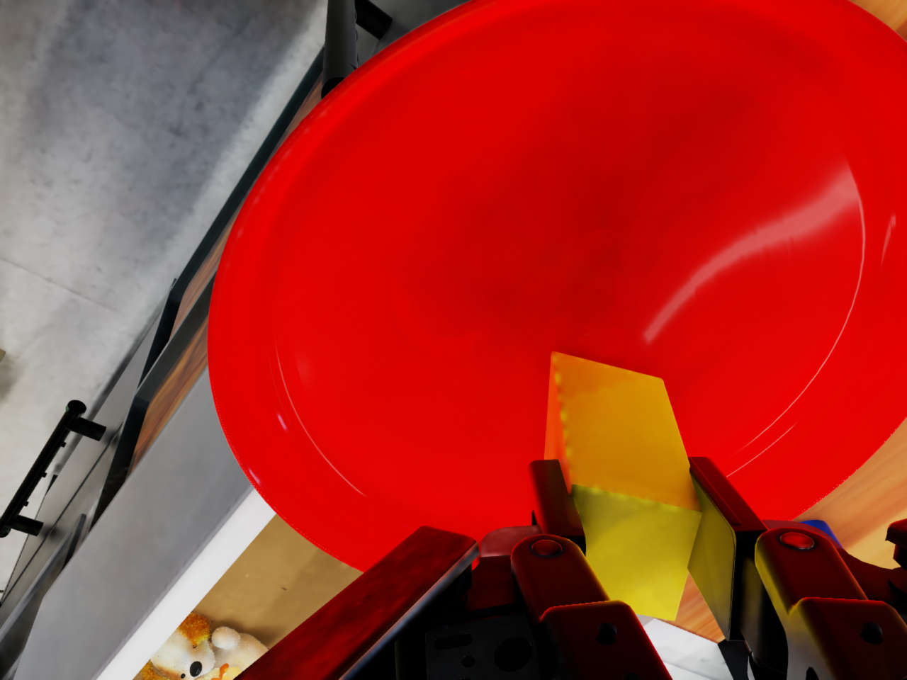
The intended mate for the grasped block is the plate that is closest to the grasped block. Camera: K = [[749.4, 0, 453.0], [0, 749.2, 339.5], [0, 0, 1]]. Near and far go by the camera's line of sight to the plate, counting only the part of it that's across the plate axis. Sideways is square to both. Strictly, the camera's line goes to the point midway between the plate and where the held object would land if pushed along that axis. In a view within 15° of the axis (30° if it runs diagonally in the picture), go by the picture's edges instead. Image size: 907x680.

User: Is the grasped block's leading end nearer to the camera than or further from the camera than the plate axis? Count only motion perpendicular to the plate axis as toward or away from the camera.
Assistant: Further
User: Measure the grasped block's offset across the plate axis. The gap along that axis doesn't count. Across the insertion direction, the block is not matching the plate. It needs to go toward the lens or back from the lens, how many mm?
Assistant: Toward the lens, 12.4 mm.
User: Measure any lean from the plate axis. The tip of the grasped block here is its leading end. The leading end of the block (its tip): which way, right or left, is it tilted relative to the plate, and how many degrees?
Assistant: Right, 7°
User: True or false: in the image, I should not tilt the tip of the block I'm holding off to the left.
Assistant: False
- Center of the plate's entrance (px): (599, 375)
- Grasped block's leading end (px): (600, 423)
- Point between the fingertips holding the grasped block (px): (617, 496)
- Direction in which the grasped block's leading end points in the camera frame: [0.01, -0.62, 0.78]
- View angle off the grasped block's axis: 46°
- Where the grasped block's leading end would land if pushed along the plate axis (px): (597, 416)
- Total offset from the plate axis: 13.2 mm
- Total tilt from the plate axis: 7°
